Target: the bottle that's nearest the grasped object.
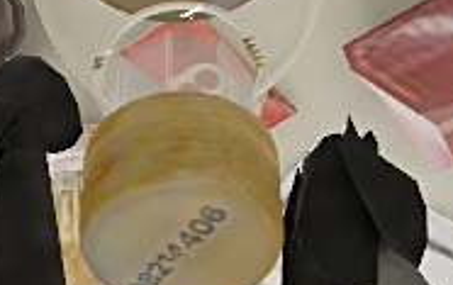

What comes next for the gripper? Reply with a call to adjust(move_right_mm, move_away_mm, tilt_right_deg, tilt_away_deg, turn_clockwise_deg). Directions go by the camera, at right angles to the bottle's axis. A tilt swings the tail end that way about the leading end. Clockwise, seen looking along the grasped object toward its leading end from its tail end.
adjust(0.3, 3.3, 0, -2, 0)
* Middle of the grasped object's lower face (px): [180, 165]
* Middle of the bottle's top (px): [182, 143]
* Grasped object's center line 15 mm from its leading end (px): [180, 241]
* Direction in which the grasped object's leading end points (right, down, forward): [0.03, -0.80, 0.60]
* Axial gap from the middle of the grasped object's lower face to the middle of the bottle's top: 9 mm
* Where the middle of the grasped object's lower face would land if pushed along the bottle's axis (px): [180, 127]
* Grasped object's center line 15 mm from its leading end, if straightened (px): [180, 239]
